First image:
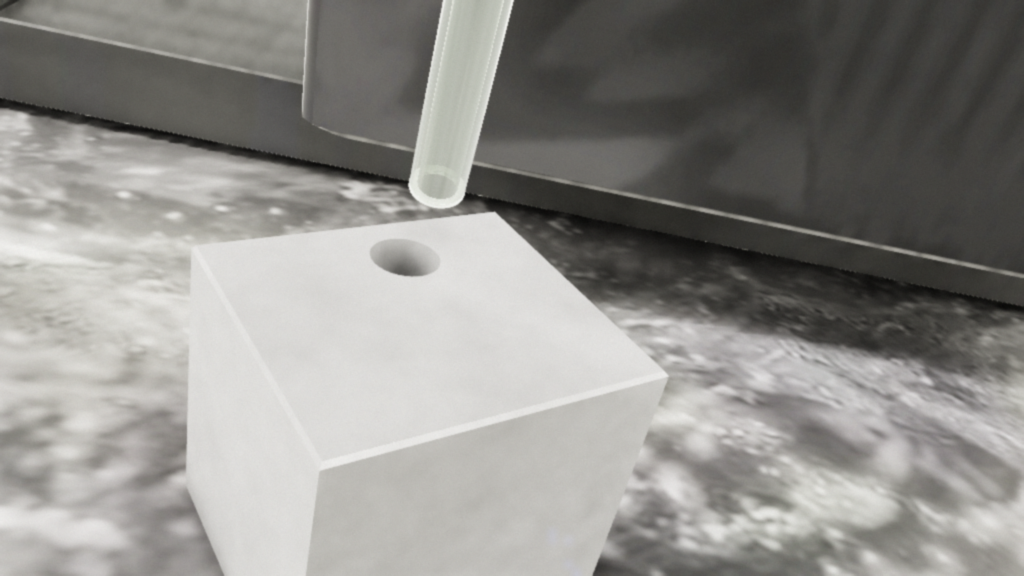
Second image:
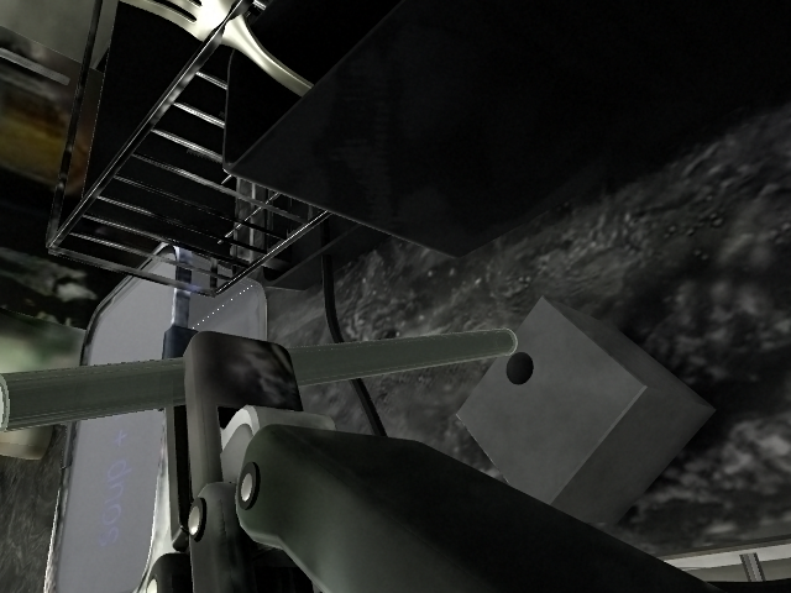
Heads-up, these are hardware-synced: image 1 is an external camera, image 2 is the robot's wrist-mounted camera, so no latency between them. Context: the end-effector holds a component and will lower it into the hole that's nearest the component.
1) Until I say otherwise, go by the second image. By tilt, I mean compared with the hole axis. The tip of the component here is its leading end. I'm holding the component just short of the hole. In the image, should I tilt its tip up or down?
Down

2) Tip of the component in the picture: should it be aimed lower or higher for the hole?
lower

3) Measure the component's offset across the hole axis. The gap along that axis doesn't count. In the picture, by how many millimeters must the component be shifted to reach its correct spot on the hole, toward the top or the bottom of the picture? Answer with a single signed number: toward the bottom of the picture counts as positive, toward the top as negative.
+7.6 mm

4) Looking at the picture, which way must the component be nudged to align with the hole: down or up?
Down

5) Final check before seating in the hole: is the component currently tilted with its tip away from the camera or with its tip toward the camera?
It is tilted with its tip 11° away from the camera.

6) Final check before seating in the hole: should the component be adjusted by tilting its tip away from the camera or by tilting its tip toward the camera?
It should be adjusted by tilting its tip 11° toward the camera.
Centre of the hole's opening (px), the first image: (405, 257)
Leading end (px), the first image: (436, 188)
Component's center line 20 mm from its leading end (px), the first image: (457, 96)
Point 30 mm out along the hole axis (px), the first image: (433, 92)
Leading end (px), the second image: (505, 341)
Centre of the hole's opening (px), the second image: (519, 368)
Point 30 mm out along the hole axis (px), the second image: (466, 352)
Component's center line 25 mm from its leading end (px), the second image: (465, 346)
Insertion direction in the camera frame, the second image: [0.73, 0.25, 0.64]
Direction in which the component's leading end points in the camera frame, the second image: [0.66, -0.01, 0.75]
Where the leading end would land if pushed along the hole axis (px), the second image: (523, 347)
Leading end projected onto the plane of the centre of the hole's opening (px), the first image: (427, 240)

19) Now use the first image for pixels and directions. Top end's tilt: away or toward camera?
toward

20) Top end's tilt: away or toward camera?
toward

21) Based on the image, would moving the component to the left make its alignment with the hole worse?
No
